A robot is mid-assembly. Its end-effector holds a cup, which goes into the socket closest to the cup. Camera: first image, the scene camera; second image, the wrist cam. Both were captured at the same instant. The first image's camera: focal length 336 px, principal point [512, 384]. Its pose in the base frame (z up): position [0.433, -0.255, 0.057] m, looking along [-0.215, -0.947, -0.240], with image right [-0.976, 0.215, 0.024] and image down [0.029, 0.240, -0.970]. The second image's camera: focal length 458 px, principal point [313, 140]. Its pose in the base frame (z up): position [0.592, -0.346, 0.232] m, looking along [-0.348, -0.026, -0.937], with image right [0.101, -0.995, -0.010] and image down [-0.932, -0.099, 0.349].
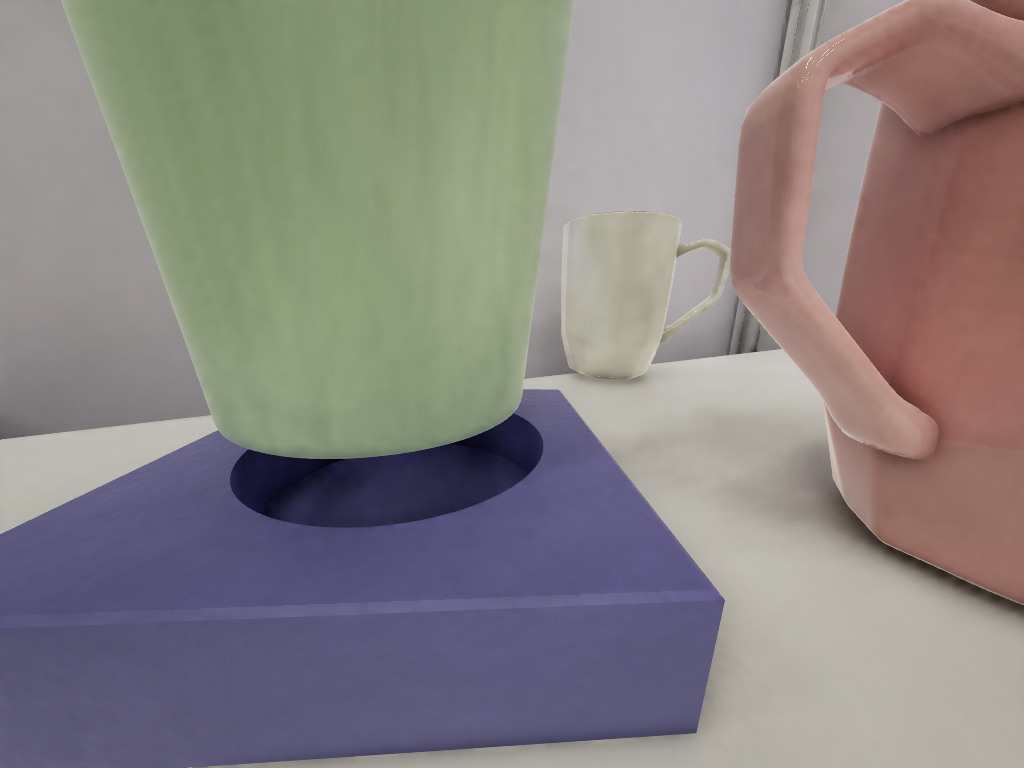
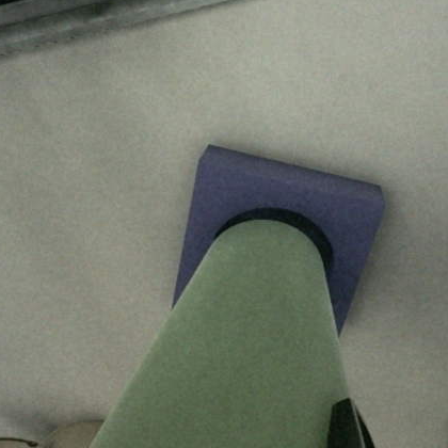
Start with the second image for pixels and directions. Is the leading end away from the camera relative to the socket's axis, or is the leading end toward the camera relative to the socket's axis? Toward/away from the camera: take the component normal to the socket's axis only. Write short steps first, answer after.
The second image: leading end at [264, 269], socket at [271, 263]
The first image: leading end at [389, 403], socket at [406, 438]
Let g be the gap along the axis, d the offset away from the second image's camera, and s the offset to the right in the second image
s ≈ -2.9 mm
In the second image it looks 3.4 mm out along the axis: 0.58 g + 0.81 d + 0.01 s = 3.4
In the first image it looks 8.2 mm out along the axis: 0.92 g - 0.07 d + 0.38 s = 8.2
Solving: g = 9.9 mm, d = -2.9 mm
=> Toward

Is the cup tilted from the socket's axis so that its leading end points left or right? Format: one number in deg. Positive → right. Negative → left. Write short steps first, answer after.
Leading end at [264, 269]
50 mm back along its center line: [251, 342]
If it were straight, that would be at [251, 342]
The difference has a component of 0.3 px right
At about 2.4 px/mm, that's 0.3 / 2.4 = 0.1 mm
Its rear end leans asin(0.1 / 50) = 0° that way
=> 0

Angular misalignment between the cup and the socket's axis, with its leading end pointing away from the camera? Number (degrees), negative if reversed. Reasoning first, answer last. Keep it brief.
If it were straight, the cup would be seen about 37° from end-on
It's seen about 37° from end-on
Its rear end leans 37 - 37 = 0°
=> 0

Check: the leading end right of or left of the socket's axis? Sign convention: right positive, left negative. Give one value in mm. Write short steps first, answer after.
Leading end at [264, 269], socket at [271, 263]
Gap along the axis ≈ 9.9 mm
Pushed straight in, it lands at [266, 257]
Its miss has a component of 5.4 px left
Scale that way ≈ 1.85 px/mm
Offset = 5.4 / 1.85 = 2.9 mm
=> -2.9
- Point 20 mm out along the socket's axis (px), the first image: [402, 358]
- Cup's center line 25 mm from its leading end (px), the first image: [382, 292]
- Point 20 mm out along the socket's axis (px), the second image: [267, 287]
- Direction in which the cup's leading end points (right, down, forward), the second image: [0.01, -0.35, 0.94]
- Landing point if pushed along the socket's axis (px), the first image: [392, 443]
